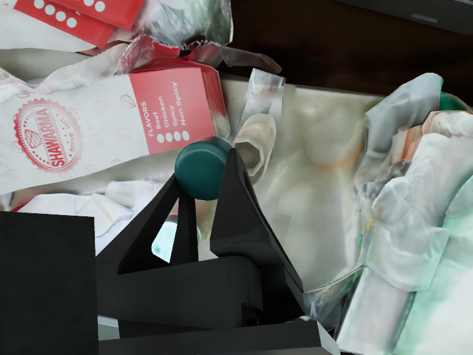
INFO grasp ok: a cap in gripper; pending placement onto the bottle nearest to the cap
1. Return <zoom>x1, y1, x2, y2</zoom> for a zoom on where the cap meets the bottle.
<zoom>180, 100, 310, 230</zoom>
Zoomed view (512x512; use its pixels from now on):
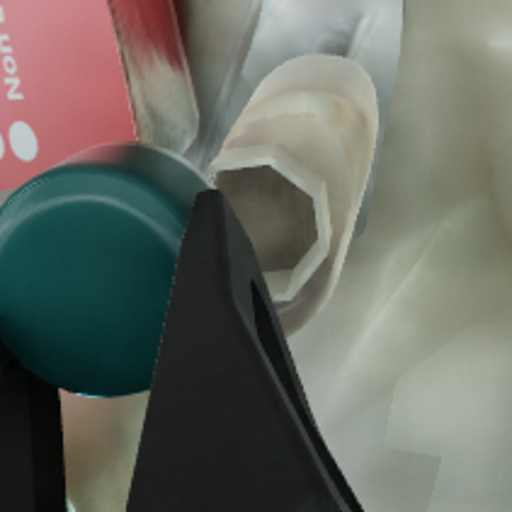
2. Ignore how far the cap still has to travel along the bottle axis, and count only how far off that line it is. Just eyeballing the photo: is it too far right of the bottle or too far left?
It's too far left.
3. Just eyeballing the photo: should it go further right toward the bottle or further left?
It should go further right.
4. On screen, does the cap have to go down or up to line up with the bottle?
Down
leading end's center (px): (131, 248)
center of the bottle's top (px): (250, 233)
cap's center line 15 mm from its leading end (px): (104, 275)
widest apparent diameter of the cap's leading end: 218 px
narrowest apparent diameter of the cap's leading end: 200 px
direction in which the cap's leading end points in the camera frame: [0.19, -0.31, 0.93]
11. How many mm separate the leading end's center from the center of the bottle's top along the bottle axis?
Hard to tell from nearly end-on: probably 21 to 42 mm. A look from the side would settle it.
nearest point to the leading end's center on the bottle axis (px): (229, 274)
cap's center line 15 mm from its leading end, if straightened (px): (109, 272)
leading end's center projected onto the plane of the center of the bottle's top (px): (166, 212)
